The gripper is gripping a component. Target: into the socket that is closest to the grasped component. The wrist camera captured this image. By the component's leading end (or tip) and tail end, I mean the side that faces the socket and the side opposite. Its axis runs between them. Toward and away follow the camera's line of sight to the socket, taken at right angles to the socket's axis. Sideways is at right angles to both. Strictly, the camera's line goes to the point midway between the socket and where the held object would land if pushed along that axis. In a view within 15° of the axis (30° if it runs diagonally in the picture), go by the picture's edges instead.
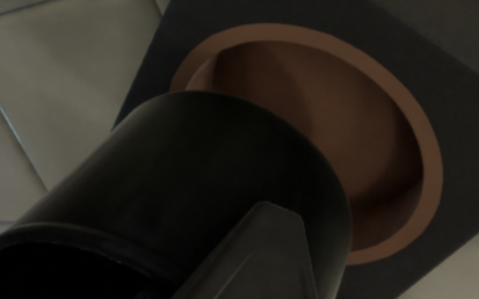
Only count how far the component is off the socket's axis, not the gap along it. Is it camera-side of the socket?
No.
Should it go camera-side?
Yes.
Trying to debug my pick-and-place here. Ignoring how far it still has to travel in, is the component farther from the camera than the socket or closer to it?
Farther
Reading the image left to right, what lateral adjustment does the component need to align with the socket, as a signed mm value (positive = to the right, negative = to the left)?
+8.6 mm
